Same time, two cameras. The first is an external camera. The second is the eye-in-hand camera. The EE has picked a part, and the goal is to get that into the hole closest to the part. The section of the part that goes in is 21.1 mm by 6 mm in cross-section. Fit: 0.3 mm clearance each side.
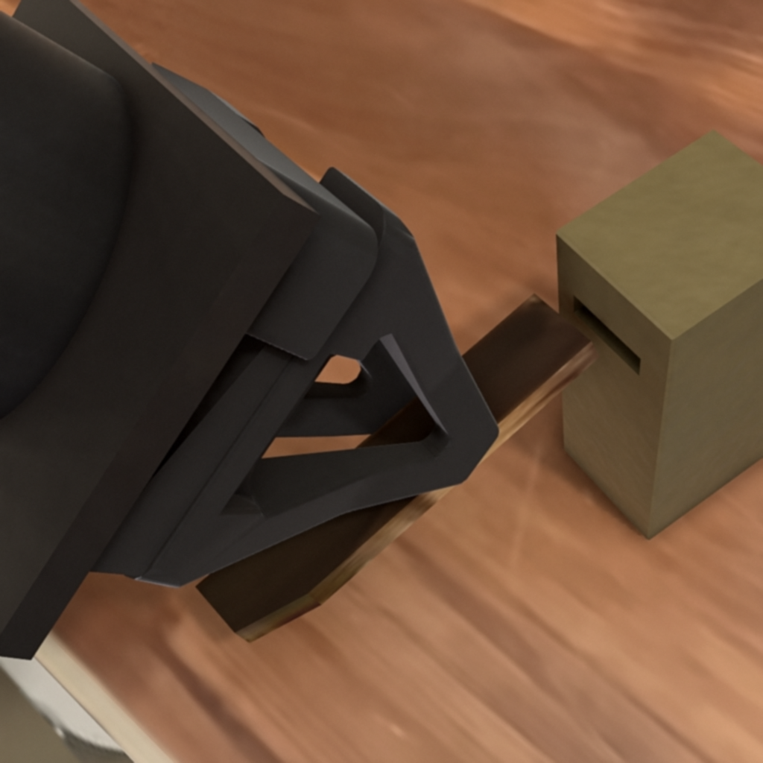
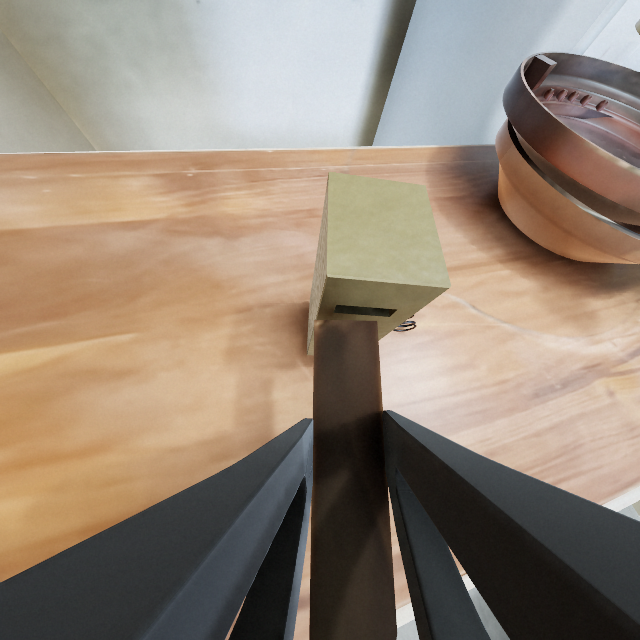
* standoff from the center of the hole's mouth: 4.6 mm
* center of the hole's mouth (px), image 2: (364, 311)
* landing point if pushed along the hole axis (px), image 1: (583, 312)
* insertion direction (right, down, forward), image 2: [0.03, -0.92, 0.38]
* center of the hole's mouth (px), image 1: (605, 334)
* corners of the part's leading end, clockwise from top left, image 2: (314, 319), (377, 319), (374, 322), (316, 323)
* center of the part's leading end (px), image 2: (345, 321)
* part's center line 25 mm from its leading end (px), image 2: (346, 397)

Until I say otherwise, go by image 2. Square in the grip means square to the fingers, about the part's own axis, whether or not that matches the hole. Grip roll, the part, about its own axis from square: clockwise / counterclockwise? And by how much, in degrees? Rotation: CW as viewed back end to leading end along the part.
0.6° clockwise
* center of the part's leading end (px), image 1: (567, 323)
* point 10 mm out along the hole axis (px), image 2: (366, 337)

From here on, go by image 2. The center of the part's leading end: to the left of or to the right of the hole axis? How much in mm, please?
6.9 mm left
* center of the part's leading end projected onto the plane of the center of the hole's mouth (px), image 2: (344, 309)
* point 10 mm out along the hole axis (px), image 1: (569, 359)
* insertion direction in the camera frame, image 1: [0.82, -0.54, 0.18]

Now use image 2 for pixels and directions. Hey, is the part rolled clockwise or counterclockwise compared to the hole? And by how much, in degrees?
12.3° counterclockwise
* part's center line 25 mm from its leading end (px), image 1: (480, 398)
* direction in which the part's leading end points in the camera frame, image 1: [0.76, -0.65, 0.04]

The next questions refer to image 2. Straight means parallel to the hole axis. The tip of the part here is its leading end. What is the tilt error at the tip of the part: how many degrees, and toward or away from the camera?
10.9° toward the camera

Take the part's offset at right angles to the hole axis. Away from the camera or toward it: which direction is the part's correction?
Away from the camera.
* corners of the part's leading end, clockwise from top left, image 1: (534, 293), (593, 339), (601, 355), (542, 309)

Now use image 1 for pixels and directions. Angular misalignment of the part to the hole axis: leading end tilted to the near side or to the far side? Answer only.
near side

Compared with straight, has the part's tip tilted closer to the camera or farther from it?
Closer to the camera.
